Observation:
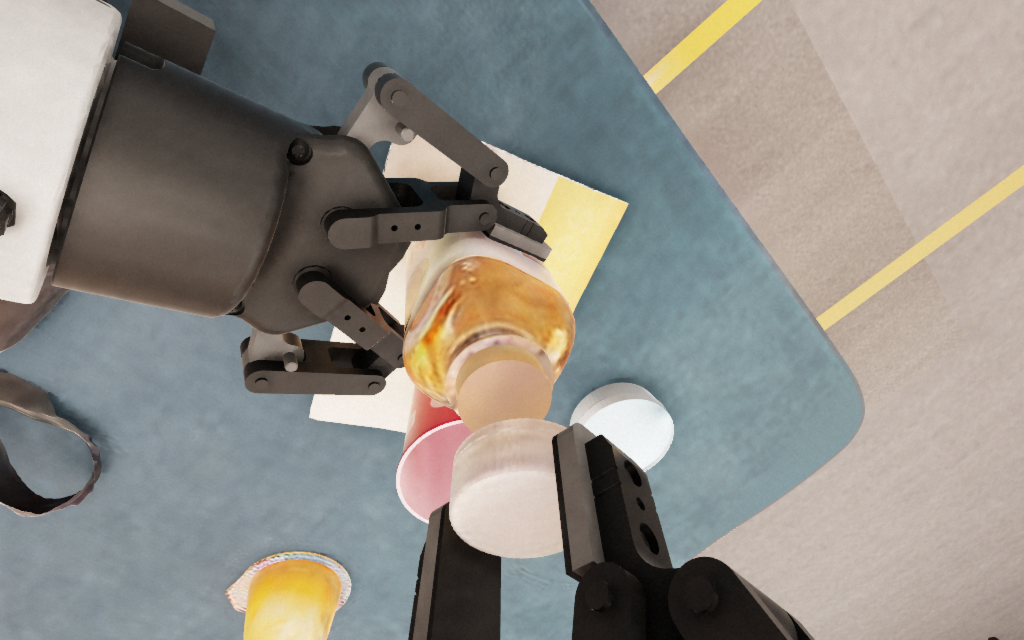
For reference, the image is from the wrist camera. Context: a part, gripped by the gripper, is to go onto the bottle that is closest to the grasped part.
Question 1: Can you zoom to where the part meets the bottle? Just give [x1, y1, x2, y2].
[400, 230, 670, 500]
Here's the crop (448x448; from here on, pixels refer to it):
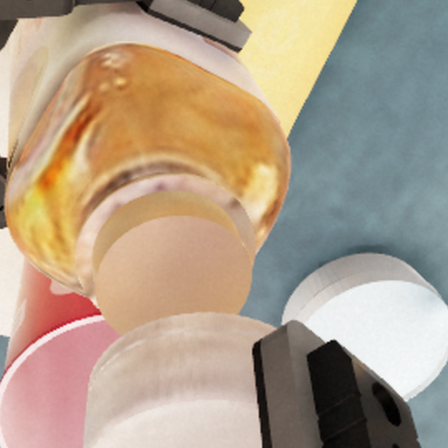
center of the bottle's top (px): (175, 284)
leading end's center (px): (203, 391)
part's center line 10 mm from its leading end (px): (205, 441)
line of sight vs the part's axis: 52°
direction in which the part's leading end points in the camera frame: [-0.02, -0.59, 0.81]
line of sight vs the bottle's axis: 37°
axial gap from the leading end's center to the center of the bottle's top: 0.0305 m
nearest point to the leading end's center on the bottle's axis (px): (202, 390)
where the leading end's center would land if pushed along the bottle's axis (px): (175, 284)
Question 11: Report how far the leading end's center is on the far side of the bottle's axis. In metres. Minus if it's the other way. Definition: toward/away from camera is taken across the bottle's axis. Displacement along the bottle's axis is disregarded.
0.0001
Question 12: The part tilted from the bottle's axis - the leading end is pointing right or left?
right
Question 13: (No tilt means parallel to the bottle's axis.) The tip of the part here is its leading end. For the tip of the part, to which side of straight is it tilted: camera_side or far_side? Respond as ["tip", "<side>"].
["tip", "camera_side"]
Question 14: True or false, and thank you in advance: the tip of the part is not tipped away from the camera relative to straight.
True
